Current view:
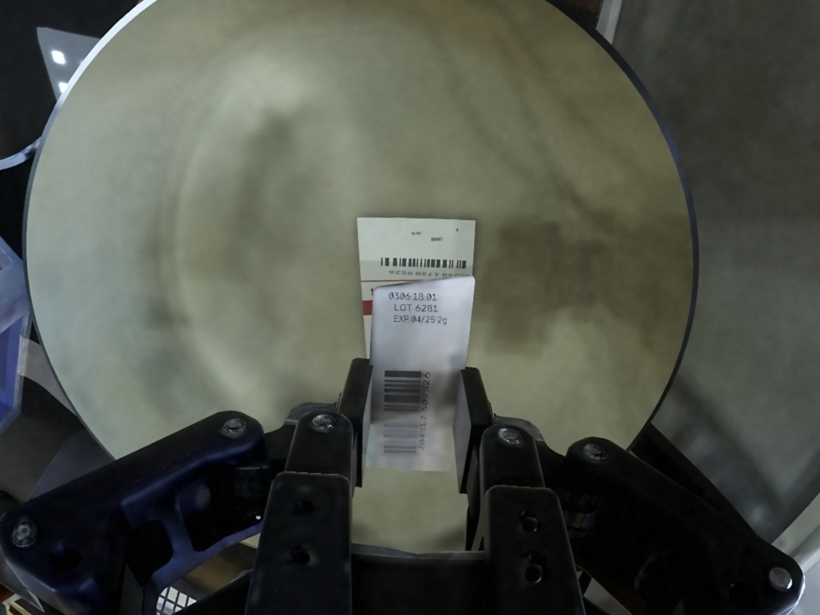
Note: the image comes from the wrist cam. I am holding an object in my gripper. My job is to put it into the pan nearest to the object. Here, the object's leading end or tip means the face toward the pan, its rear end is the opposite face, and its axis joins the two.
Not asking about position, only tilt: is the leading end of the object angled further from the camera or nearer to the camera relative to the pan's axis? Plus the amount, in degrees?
Further, 6 deg

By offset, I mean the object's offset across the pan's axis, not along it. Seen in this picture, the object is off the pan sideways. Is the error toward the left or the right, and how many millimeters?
Toward the right, 27.7 mm

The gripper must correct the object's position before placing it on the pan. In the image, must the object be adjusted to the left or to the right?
To the left

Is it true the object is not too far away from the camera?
Yes

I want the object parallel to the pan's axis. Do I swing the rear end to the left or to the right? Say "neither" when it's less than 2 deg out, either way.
neither

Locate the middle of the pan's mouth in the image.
[327, 379]

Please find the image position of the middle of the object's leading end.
[413, 382]

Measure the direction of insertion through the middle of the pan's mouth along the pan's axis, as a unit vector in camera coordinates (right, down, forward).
[-0.03, -0.45, 0.89]

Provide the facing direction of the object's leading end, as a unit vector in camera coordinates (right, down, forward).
[-0.02, -0.35, 0.94]

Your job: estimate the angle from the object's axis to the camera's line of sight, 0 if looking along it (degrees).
31 deg

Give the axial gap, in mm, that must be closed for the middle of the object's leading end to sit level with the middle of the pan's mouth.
7.3 mm

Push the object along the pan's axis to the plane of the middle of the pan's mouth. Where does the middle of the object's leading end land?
[412, 369]
